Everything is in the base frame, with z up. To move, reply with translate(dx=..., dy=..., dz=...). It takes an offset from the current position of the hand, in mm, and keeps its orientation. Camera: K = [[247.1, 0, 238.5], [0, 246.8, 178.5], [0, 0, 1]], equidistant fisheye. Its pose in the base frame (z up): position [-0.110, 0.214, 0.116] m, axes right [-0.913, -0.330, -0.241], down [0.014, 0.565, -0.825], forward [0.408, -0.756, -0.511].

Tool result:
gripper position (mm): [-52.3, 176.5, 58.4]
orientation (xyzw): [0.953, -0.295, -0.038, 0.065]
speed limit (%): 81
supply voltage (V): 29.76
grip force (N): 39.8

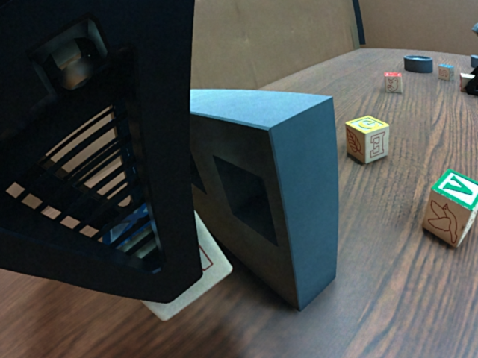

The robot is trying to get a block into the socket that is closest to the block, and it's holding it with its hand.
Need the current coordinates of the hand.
[-52.3, 176.5, 58.4]

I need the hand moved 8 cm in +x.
translate(dx=80.0, dy=0.0, dz=0.0)
